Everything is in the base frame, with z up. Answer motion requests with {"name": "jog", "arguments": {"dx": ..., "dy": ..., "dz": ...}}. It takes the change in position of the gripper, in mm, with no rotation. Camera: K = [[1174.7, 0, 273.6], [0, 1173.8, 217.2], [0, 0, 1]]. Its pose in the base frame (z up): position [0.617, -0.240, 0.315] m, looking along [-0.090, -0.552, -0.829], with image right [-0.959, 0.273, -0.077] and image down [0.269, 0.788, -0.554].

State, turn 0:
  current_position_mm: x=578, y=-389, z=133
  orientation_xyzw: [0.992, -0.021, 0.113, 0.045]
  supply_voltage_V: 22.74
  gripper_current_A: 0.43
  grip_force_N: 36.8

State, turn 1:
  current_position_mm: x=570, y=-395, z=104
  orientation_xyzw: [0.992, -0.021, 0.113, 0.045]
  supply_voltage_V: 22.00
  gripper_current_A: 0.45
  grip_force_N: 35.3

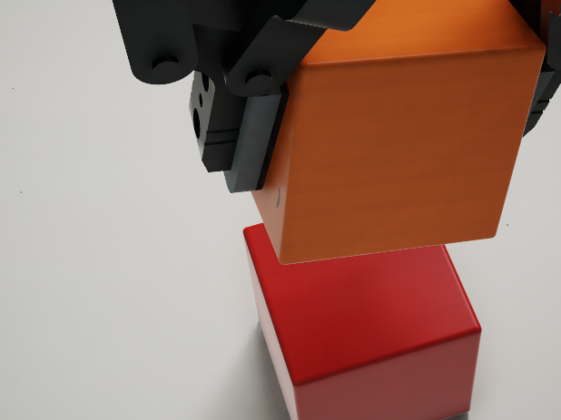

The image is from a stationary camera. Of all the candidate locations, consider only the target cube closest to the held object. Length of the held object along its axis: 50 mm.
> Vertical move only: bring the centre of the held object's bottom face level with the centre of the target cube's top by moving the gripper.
{"name": "jog", "arguments": {"dx": 0, "dy": 0, "dz": -43}}
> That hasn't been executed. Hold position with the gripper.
{"name": "jog", "arguments": {"dx": 0, "dy": 0, "dz": 0}}
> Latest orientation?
[0.992, -0.021, 0.113, 0.045]
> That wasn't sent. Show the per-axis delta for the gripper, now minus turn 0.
x=-8, y=-6, z=-29
